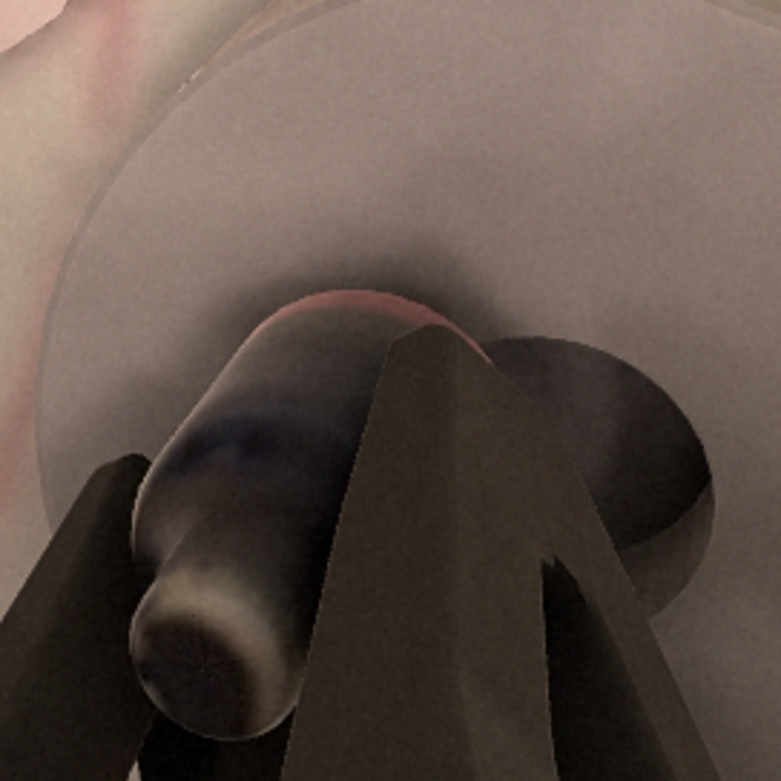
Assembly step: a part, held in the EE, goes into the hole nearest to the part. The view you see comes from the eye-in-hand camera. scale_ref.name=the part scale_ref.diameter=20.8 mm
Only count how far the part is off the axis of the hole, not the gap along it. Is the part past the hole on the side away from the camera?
No
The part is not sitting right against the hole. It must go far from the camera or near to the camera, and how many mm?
Far from the camera, by 1 mm.
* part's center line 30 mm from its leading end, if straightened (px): [255, 687]
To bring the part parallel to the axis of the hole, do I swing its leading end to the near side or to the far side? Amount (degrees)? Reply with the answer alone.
near side, 2°
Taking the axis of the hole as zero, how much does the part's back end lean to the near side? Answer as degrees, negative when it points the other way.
2
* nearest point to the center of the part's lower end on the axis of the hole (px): [536, 520]
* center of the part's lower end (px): [371, 435]
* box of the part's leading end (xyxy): [224, 286, 524, 580]
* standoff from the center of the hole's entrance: 4 mm
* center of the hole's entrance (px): [543, 492]
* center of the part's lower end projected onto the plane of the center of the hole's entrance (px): [383, 410]
